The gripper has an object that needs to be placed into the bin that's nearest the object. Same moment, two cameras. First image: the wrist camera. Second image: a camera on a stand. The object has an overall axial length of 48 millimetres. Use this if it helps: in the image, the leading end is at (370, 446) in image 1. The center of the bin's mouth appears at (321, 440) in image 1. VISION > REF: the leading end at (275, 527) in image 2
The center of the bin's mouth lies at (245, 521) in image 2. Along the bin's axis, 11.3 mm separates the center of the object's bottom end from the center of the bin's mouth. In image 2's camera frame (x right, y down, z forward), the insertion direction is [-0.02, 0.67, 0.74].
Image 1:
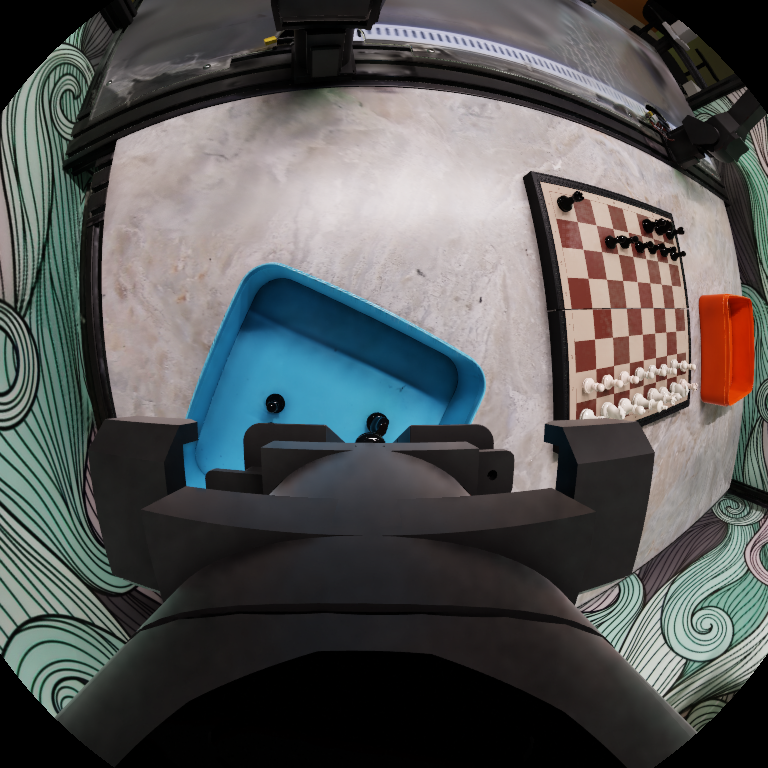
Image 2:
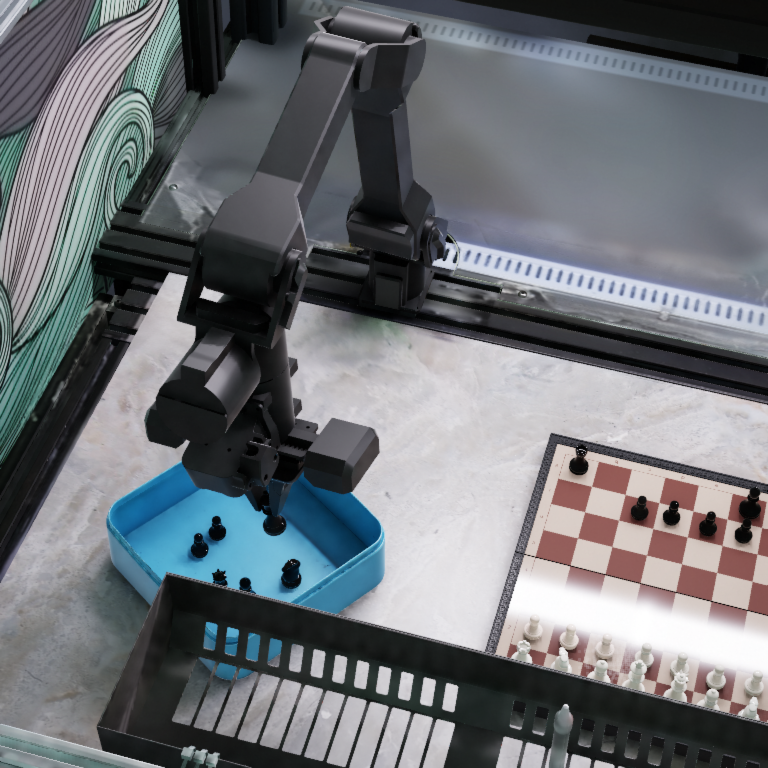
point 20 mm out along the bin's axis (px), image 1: (320, 449)
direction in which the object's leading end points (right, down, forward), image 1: [-0.03, -0.16, 0.99]
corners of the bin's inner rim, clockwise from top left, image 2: (98, 512), (264, 411), (392, 531), (223, 646)
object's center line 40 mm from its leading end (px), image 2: (267, 497)
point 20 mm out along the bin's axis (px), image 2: (244, 507)
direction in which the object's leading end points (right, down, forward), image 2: [0.12, 0.67, 0.73]
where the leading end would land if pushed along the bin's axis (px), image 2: (275, 535)
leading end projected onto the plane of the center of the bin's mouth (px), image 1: (367, 441)

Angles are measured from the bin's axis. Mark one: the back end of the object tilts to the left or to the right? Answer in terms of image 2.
left

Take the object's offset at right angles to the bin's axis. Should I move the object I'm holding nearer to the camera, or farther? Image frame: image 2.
I should move it farther.

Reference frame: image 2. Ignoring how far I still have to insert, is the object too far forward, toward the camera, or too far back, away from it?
It's too far forward.

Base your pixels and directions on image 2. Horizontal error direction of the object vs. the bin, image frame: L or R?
R
